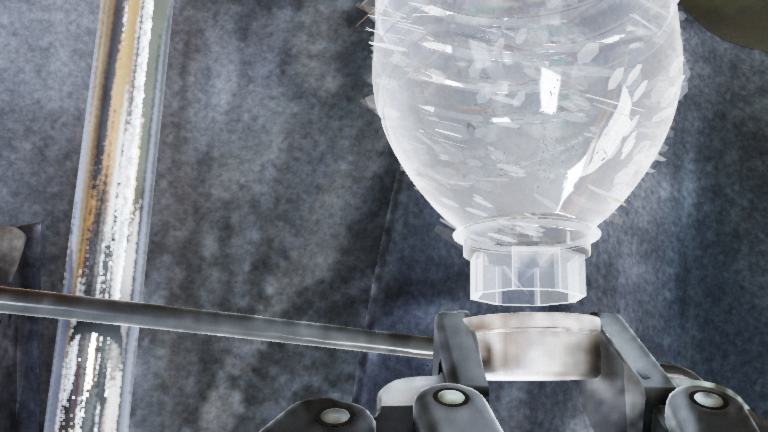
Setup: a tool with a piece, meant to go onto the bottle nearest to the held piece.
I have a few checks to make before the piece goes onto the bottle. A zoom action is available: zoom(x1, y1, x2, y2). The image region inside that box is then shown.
zoom(410, 210, 600, 400)
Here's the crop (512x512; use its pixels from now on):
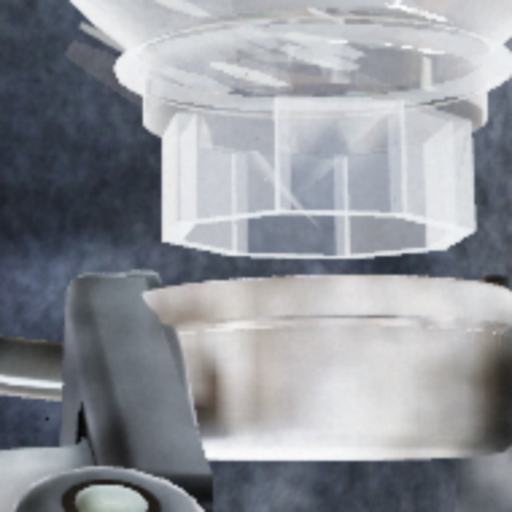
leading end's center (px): (320, 296)
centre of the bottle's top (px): (315, 236)
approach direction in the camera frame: [0.03, -0.97, 0.26]
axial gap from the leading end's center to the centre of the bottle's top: 3.5 mm
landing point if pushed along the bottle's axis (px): (319, 250)
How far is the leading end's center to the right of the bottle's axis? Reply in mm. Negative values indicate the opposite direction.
0.3
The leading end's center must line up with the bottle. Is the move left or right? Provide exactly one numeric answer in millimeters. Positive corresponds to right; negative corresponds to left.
-0.3
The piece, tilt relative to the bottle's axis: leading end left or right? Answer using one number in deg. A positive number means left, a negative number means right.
1
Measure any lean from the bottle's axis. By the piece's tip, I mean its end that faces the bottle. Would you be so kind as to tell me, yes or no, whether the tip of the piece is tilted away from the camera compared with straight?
No
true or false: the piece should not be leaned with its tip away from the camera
false
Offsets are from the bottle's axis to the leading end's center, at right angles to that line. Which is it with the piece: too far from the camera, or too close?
Too far from the camera, 7.0 mm.
